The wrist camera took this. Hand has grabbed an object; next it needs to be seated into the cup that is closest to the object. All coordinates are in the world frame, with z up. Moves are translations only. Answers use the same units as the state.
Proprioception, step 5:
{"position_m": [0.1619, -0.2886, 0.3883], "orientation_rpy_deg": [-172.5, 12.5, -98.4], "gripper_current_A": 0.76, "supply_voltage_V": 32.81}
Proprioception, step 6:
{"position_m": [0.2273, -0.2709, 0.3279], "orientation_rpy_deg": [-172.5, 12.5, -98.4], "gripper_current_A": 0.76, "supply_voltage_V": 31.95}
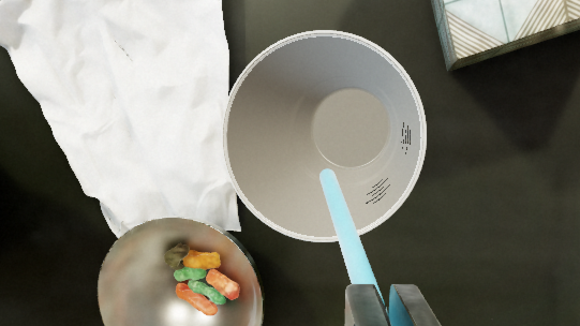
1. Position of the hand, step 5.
[0.1619, -0.2886, 0.3883]

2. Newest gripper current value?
0.76 A
